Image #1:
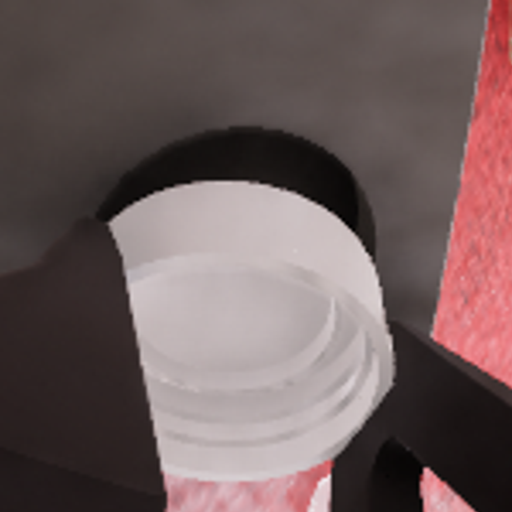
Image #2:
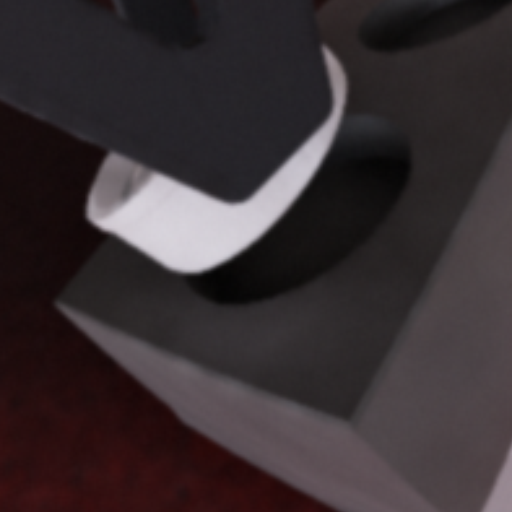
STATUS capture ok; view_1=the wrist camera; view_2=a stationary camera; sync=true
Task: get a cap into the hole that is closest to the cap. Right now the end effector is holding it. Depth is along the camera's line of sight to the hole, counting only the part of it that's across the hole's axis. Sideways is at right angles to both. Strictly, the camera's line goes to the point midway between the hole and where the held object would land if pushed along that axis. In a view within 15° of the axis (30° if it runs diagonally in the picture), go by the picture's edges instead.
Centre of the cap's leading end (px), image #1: (228, 291)
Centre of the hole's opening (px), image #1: (233, 261)
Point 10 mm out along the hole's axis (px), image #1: (248, 307)
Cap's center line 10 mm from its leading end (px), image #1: (225, 354)
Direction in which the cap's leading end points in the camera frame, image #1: [0.02, -0.43, 0.90]
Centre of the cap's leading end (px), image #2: (255, 165)
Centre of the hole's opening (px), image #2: (289, 198)
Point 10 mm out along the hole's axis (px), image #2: (248, 141)
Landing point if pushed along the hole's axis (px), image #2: (279, 200)
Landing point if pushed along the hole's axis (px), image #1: (219, 263)
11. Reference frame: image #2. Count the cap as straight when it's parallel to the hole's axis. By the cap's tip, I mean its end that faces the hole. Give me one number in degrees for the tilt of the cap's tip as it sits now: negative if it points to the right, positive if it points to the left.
-15°
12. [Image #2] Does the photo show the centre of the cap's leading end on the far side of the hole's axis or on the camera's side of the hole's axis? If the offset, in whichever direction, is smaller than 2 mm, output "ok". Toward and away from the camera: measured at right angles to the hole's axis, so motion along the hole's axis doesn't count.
ok
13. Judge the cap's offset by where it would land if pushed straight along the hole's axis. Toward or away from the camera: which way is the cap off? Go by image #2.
Away from the camera
